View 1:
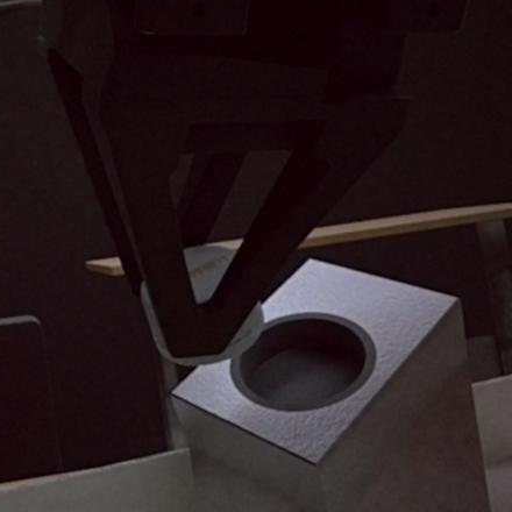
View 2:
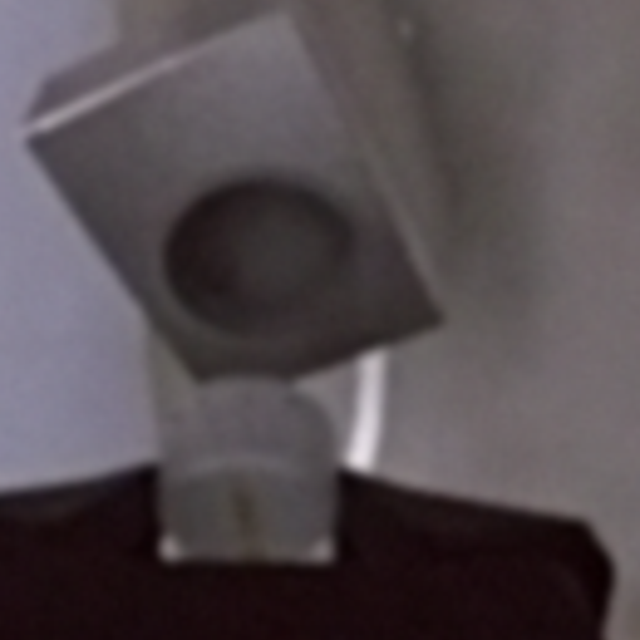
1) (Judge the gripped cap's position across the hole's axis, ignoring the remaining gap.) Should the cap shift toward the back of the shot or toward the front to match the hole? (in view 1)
Toward the back
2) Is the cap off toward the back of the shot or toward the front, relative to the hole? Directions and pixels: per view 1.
Toward the front
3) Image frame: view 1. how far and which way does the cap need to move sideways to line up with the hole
23 mm right
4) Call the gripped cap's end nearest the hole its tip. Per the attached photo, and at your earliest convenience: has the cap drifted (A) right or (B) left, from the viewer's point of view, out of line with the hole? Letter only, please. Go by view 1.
B
